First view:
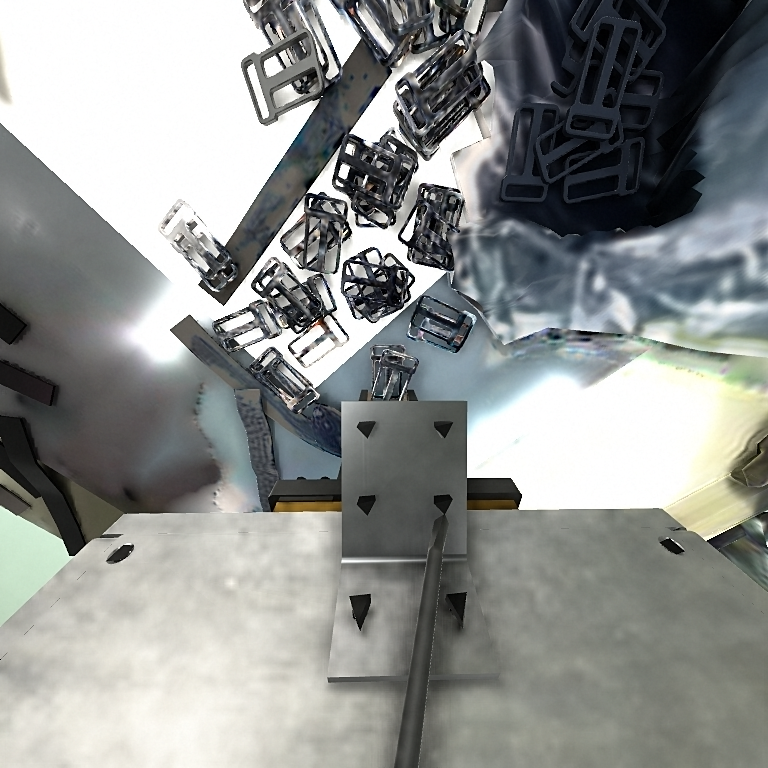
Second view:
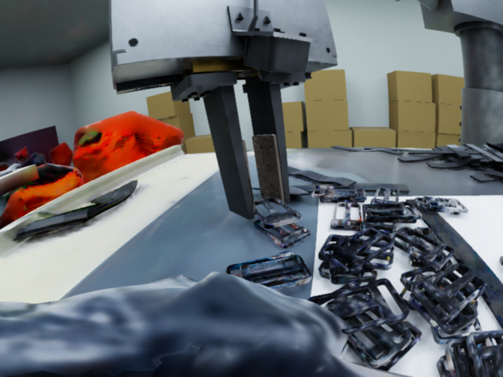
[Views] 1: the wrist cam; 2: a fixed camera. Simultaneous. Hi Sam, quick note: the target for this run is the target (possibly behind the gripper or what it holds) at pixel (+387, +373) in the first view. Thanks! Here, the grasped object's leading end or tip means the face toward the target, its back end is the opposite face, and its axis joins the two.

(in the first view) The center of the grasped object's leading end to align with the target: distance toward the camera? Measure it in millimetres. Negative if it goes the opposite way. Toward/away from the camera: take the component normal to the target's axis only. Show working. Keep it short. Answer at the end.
The first view: leading end at [392, 381], target at [387, 373]
The second view: leading end at [273, 212], target at [279, 227]
Let g be the gap along the axis, d the offset away from the first view's camera, and s the offset to the right in the first view
s ≈ 2.4 mm
In the first view it looks 5.2 mm out along the axis: 0.29 g + 0.96 d - 0.02 s = 5.2
In the second view it looks 8.9 mm out along the axis: 0.87 g + 0.34 d - 0.36 s = 8.9
Solving: g = 10.3 mm, d = 2.4 mm
Answer: 2.4
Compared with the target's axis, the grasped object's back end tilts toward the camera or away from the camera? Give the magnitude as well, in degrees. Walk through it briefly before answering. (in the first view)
Leading end at [392, 381]
10 mm back along its center line: [393, 387]
If it were straight, that would be at [393, 387]
The difference has a component of 0.4 px away from the camera
At about 1.67 px/mm, that's 0.4 / 1.67 = 0.2 mm
Its back end leans asin(0.2 / 10) = 1° that way, so its leading end points toward the camera
Answer: Away, 1°
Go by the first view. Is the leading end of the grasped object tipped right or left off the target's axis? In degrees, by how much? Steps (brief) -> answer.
Leading end at [392, 381]
10 mm back along its center line: [393, 387]
If it were straight, that would be at [393, 387]
The difference has a component of 0.1 px left
At about 1.78 px/mm, that's 0.1 / 1.78 = 0.1 mm
Its back end leans asin(0.1 / 10) = 1° that way, so its leading end points right
Answer: Right, 1°
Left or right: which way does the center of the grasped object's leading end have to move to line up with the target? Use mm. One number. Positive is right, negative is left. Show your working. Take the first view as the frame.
Leading end at [392, 381], target at [387, 373]
Gap along the axis ≈ 10.4 mm
Pushed straight on, it lands at [391, 376]
Its miss has a component of 3.8 px right
Scale that way ≈ 1.57 px/mm
Offset = 3.8 / 1.57 = 2.4 mm
Answer: -2.4
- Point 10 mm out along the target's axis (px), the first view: [387, 378]
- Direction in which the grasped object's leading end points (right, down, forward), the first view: [-0.02, -0.36, 0.93]
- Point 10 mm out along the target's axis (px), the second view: [279, 212]
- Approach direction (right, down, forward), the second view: [0.10, 0.93, 0.34]
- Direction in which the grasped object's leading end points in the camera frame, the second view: [0.12, 0.94, 0.32]
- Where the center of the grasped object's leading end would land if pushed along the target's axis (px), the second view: [274, 227]
